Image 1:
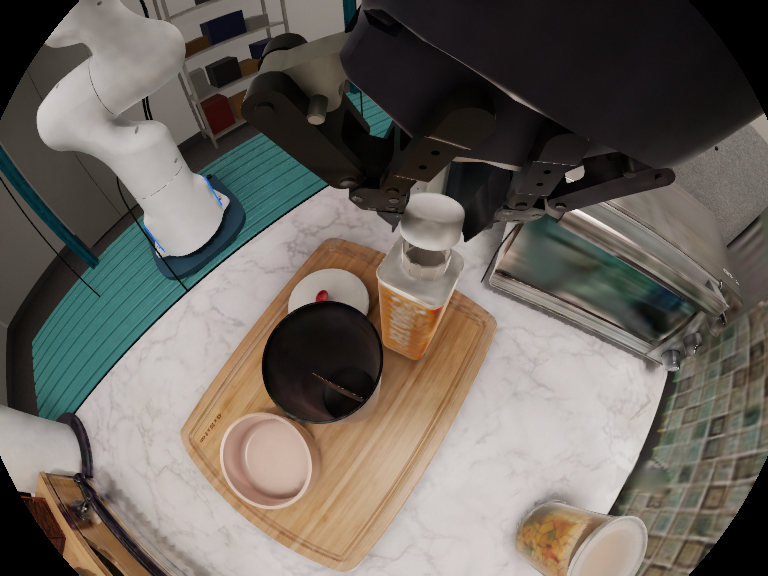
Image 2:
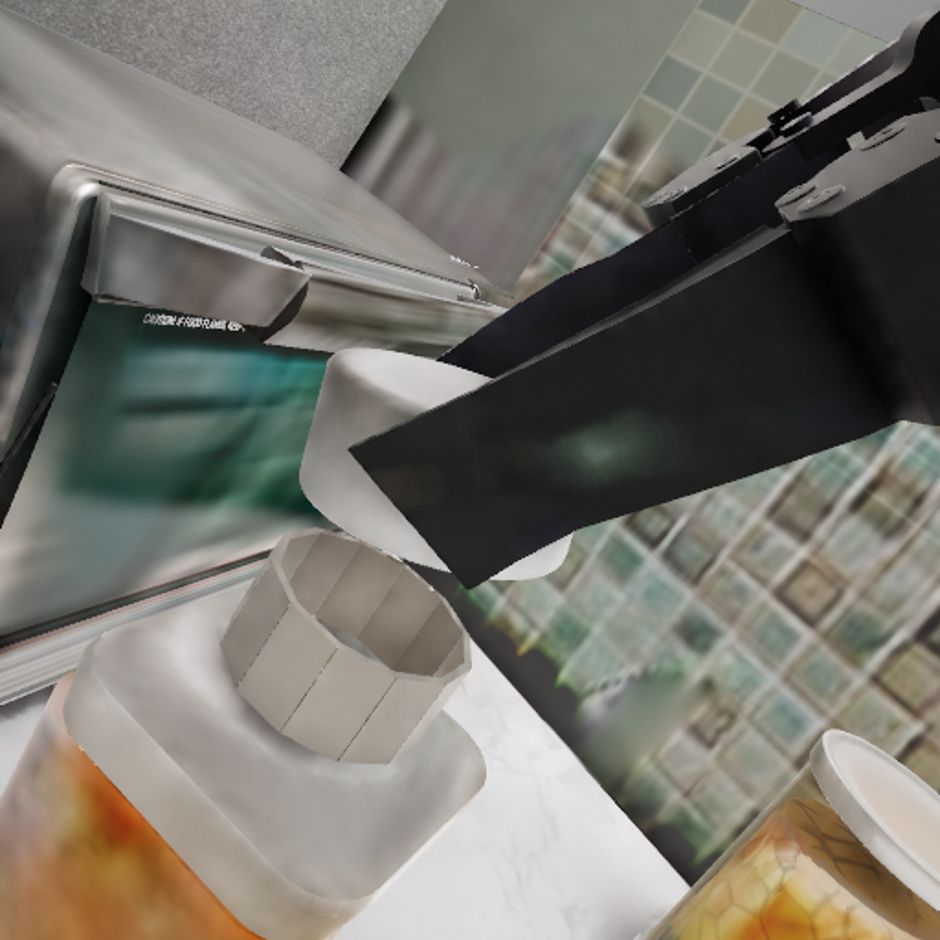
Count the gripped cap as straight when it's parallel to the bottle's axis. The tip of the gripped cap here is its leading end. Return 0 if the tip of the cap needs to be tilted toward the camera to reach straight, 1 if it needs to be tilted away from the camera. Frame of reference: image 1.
1
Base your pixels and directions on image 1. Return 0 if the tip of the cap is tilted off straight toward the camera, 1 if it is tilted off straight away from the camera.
0
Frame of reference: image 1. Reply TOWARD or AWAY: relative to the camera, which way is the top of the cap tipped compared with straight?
AWAY
